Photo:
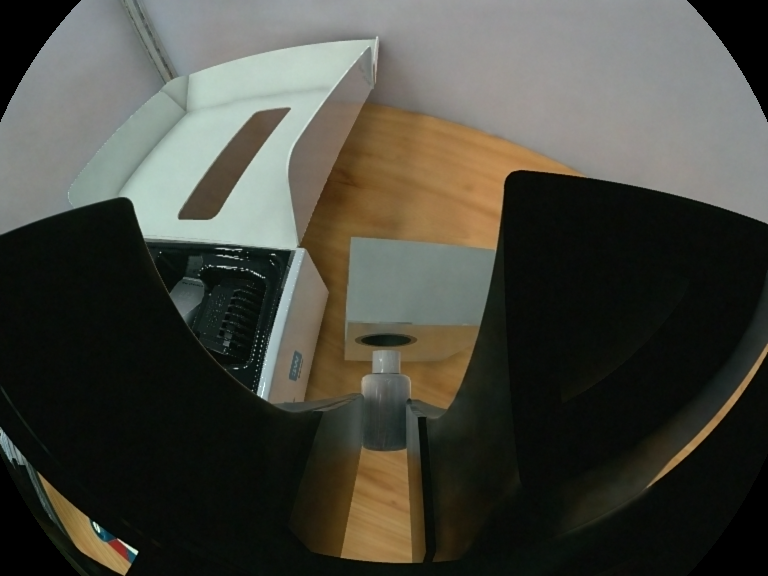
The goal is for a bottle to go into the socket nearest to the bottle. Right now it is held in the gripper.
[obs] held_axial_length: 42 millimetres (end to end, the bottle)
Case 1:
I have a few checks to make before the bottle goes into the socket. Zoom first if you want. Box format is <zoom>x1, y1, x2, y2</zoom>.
<zoom>330, 270, 510, 450</zoom>
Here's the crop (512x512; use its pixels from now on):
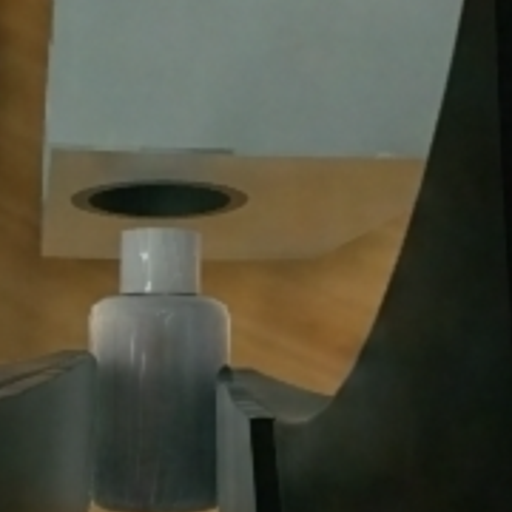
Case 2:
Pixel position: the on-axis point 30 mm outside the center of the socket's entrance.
(161, 394)
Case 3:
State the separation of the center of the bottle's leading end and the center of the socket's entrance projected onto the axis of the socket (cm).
0.57 cm
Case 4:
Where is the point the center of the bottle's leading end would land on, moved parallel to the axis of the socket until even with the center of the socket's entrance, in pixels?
(160, 196)
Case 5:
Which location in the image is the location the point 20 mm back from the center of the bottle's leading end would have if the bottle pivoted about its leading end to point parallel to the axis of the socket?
(161, 365)
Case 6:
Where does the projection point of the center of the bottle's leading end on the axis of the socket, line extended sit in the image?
(160, 237)
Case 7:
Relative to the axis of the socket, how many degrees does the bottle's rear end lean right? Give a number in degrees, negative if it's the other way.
-0.8
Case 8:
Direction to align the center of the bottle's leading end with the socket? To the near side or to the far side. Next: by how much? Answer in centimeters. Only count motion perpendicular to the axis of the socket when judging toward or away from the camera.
Far side, 0.40 cm
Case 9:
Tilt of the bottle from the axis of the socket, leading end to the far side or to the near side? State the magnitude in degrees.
Near side, 3.7°
